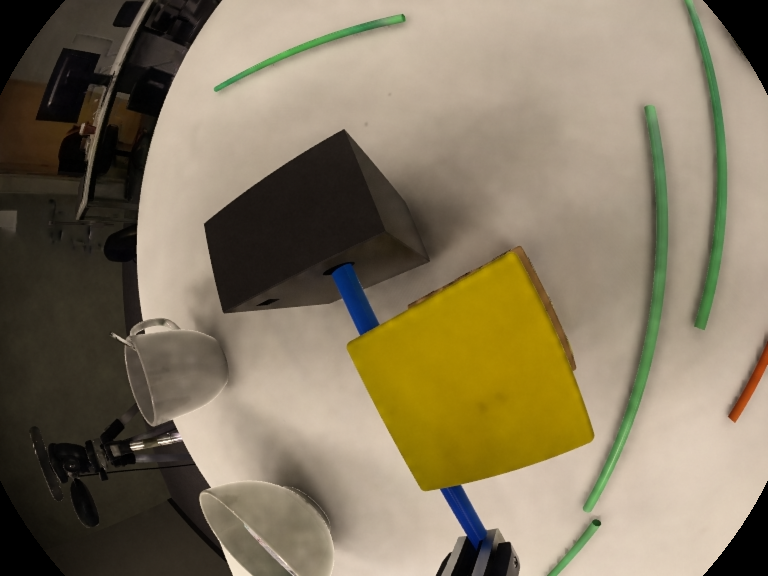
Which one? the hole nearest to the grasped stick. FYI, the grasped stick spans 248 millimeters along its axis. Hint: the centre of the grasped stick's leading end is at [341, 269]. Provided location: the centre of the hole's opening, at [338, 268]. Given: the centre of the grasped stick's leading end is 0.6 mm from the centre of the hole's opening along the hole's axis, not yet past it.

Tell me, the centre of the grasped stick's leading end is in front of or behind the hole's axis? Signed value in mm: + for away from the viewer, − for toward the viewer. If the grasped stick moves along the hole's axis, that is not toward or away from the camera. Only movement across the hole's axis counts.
-0.5

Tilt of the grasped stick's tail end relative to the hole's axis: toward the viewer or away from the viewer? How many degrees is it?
2° toward

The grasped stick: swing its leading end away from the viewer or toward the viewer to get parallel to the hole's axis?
toward

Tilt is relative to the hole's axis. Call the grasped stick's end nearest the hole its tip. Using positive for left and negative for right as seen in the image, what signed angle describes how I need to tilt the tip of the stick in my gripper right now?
-6°

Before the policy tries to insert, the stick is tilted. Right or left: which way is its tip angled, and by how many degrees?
Left, 6 degrees

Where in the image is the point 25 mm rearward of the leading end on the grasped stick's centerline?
[371, 332]

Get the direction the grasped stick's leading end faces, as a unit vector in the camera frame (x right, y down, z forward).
[-0.45, -0.88, 0.14]

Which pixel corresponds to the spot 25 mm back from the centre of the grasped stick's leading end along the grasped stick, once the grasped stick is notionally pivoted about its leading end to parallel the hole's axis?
[365, 335]

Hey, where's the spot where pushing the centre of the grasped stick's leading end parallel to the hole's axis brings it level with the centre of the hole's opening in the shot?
[340, 267]
